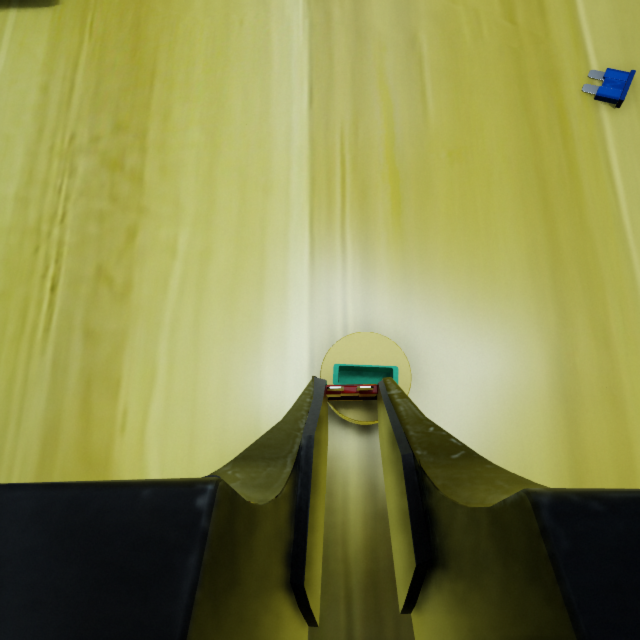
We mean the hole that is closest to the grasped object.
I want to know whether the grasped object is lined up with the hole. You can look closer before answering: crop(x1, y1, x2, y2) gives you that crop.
crop(260, 330, 410, 480)
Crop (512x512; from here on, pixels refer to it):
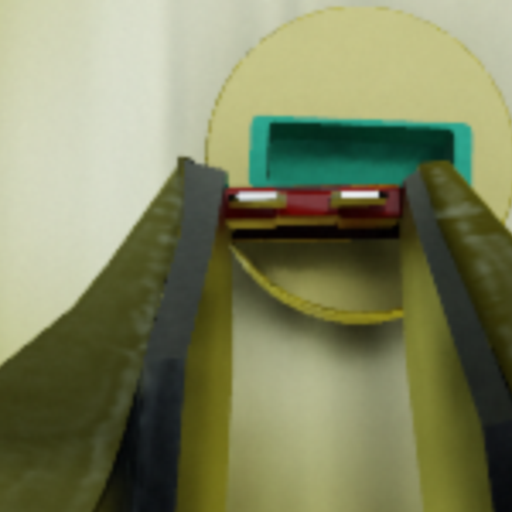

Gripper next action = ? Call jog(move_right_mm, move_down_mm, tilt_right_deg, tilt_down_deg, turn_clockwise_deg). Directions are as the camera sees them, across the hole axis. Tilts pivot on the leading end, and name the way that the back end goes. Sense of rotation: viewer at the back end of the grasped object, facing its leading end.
jog(6.2, -7.9, -1, -2, 3)

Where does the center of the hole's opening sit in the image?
[360, 155]

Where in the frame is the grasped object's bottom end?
[305, 214]

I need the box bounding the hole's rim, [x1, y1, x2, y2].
[266, 121, 454, 190]

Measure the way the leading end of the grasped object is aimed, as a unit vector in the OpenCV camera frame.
[0.05, 0.25, 0.97]

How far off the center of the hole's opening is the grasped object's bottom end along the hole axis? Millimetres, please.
Unclear from nearly end-on: about 7 to 25 mm. A side view would help.

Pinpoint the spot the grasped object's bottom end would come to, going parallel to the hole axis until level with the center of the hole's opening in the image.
[305, 226]
